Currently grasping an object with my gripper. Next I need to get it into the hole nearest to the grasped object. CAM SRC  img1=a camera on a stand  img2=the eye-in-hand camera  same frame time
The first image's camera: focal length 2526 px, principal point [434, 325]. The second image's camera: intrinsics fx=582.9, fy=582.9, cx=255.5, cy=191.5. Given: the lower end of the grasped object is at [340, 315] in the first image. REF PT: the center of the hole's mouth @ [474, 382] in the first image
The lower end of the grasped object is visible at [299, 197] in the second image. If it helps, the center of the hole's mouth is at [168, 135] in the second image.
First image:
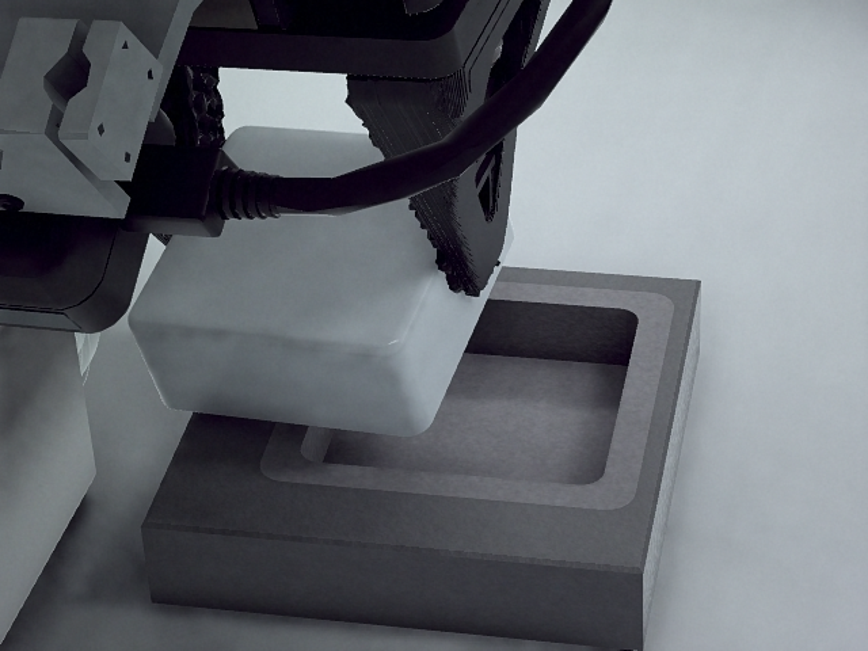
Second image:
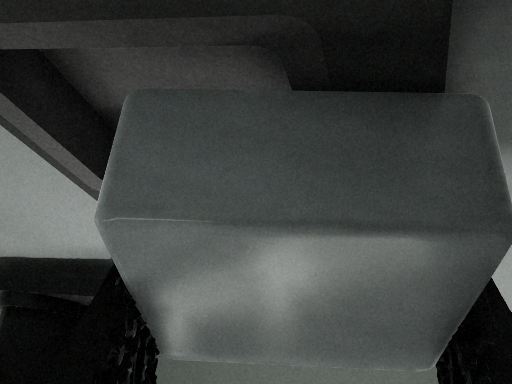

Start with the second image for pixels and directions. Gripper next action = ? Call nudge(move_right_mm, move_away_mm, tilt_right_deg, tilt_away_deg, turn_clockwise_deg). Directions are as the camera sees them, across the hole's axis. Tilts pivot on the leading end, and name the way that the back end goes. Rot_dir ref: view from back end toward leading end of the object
nudge(-28.8, 4.5, -4, 14, -10)
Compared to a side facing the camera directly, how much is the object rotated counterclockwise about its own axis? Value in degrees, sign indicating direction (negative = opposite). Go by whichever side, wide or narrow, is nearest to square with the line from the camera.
0
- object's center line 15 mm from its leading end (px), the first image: [321, 263]
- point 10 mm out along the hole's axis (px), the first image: [472, 342]
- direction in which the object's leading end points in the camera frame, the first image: [0.23, 0.69, 0.69]
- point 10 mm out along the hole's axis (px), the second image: [157, 178]
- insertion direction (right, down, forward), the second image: [0.16, -0.92, 0.36]
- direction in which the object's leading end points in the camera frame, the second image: [0.06, -0.82, 0.57]
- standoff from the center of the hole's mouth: 0.99 cm
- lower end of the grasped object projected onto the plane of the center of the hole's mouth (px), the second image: [306, 152]
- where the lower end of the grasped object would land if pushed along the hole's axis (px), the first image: [343, 355]
